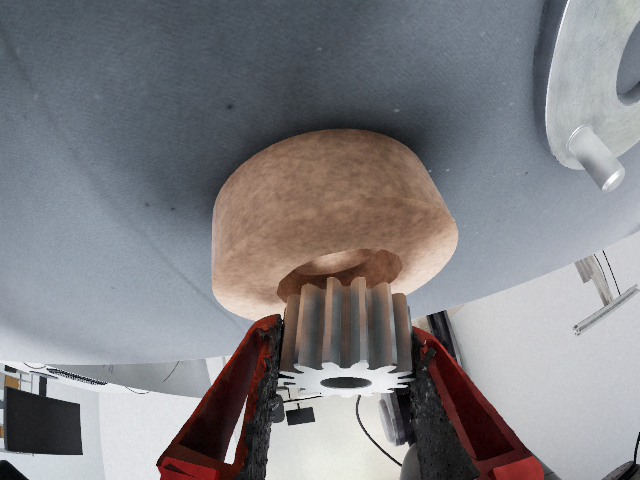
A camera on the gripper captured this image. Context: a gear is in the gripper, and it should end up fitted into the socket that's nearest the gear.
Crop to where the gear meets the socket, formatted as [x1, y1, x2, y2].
[250, 210, 450, 410]
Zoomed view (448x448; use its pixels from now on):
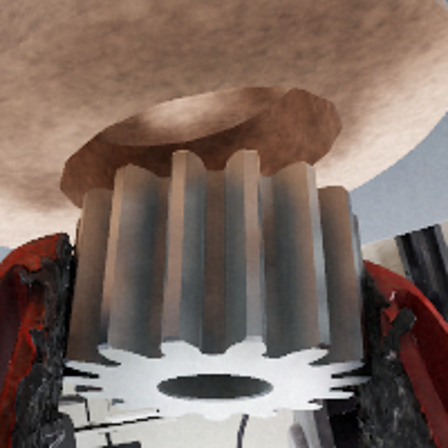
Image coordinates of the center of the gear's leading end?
(217, 227)
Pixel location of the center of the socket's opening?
(203, 164)
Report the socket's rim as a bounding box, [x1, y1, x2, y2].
[60, 87, 341, 219]
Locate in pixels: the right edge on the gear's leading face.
(356, 216)
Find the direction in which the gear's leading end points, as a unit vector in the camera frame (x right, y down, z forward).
[0.06, -0.73, 0.68]
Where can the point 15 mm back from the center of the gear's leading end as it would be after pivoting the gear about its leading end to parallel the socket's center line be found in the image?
(240, 321)
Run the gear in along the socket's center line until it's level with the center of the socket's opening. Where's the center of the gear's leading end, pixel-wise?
(203, 171)
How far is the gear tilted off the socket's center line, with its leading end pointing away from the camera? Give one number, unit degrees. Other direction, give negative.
12
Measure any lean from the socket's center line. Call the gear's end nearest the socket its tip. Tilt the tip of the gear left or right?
Left
